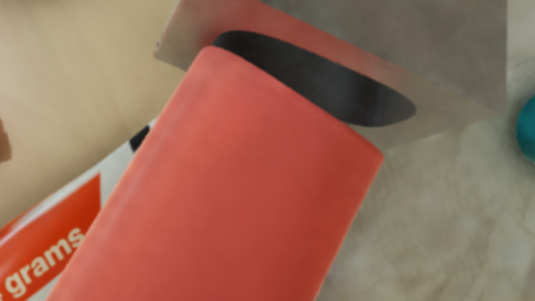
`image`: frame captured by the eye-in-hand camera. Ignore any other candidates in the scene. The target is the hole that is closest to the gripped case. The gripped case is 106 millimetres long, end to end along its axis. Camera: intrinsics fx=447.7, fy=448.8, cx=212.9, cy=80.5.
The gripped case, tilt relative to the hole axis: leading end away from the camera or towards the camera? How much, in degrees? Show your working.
If it were straight, the gripped case would be seen about 66° from end-on
It's seen about 68° from end-on
Its rear end leans 68 - 66 = 2° away from the camera, so its leading end points towards the camera
So: towards, 2°
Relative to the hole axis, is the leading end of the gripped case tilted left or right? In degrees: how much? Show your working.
Leading end at [288, 106]
30 mm back along its center line: [213, 243]
If it were straight, that would be at [252, 260]
The difference has a component of 42.4 px left
At about 5.73 px/mm, that's 42.4 / 5.73 = 7.4 mm
Its rear end leans asin(7.4 / 30) = 14° that way, so its leading end points right
So: right, 14°
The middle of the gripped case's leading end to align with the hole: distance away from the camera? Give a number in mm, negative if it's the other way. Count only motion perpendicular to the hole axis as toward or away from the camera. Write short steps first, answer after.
Leading end at [288, 106], hole at [311, 82]
Gap along the axis ≈ 5.5 mm
Pushed straight in, it lands at [294, 83]
Its miss has a component of 4.0 px away from the camera
Scale that way ≈ 2.28 px/mm
Offset = 4.0 / 2.28 = 1.8 mm
So: -1.8
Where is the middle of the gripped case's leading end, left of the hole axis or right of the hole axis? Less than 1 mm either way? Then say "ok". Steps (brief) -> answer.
Leading end at [288, 106], hole at [311, 82]
Gap along the axis ≈ 5.5 mm
Pushed straight in, it lands at [294, 83]
Its miss has a component of 16.1 px left
Scale that way ≈ 4.99 px/mm
Offset = 16.1 / 4.99 = 3.2 mm
So: left
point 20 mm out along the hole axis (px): [290, 177]
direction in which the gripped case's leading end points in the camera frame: [0.51, -0.79, 0.34]
